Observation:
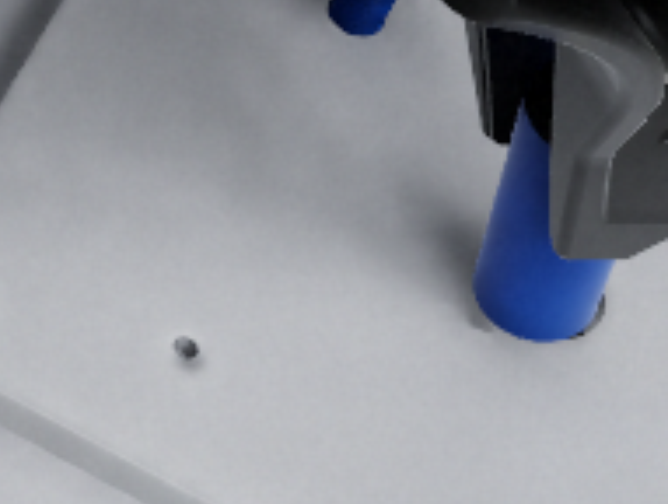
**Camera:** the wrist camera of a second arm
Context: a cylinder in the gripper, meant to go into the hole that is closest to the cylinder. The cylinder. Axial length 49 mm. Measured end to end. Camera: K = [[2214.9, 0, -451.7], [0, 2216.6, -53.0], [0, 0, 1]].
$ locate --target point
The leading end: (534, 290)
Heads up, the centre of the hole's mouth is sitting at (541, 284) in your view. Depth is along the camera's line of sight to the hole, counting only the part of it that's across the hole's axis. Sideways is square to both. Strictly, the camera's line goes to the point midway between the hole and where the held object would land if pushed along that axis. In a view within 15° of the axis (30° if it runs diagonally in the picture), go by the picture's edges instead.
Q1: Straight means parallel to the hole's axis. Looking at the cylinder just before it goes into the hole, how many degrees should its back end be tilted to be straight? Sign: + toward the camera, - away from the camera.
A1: -11°

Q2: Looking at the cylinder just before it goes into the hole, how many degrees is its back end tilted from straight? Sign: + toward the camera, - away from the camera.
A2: +11°

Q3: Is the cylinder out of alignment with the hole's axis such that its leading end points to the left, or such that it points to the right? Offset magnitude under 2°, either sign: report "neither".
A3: right

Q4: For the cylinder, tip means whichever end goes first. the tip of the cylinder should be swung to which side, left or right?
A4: left

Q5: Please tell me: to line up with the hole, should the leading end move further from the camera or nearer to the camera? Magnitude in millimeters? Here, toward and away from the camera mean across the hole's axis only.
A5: 5.2 mm further

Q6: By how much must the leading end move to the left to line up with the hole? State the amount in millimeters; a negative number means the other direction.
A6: -0.3
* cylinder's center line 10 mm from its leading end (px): (545, 256)
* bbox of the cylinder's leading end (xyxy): [472, 238, 597, 343]
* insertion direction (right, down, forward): [-0.02, 0.63, 0.78]
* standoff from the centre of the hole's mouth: 4.6 mm
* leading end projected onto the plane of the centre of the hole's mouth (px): (522, 307)
